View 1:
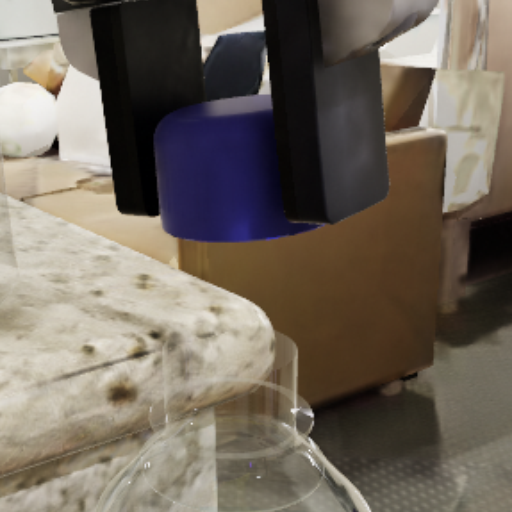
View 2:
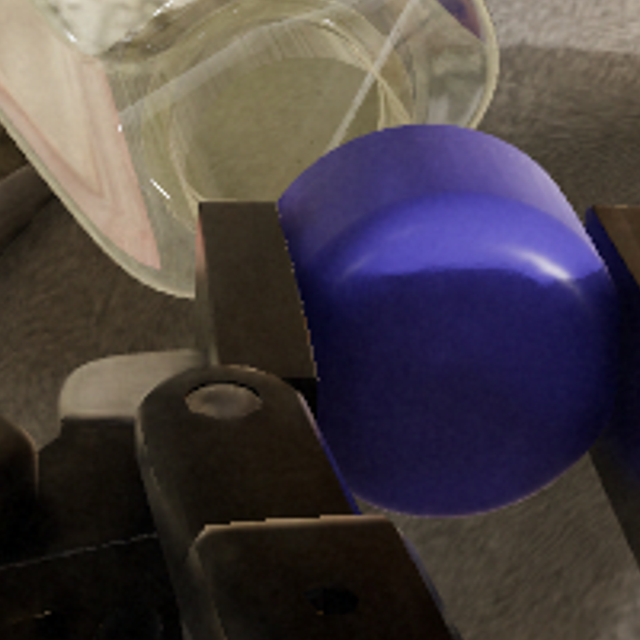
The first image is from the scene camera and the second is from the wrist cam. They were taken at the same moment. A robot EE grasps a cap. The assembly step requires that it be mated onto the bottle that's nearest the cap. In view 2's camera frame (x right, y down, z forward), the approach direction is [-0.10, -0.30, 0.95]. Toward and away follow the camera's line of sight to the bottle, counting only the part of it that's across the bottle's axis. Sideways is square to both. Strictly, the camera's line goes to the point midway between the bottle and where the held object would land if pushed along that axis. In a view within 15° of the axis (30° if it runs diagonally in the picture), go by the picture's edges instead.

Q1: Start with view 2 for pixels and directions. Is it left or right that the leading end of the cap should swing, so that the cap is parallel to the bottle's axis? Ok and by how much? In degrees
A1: Left, 4 degrees

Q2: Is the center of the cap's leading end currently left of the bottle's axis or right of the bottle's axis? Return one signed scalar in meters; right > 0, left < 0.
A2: 0.005

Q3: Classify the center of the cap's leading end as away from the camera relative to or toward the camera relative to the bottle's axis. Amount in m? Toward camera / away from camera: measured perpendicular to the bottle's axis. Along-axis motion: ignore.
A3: Away, 0.004 m

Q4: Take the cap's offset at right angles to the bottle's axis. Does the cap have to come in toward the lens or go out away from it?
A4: in
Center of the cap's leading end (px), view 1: (250, 218)
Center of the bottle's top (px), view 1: (228, 347)
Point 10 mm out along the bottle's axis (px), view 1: (227, 299)
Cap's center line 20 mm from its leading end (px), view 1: (240, 105)
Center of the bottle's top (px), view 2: (302, 170)
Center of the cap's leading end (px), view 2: (416, 278)
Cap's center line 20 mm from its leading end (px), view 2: (457, 379)
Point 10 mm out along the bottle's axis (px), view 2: (320, 204)
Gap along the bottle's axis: 0.027 m
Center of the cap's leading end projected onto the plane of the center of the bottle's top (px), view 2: (356, 178)
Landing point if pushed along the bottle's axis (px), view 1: (251, 357)

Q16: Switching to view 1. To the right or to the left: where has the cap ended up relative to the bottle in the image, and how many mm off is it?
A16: To the right, 4 mm
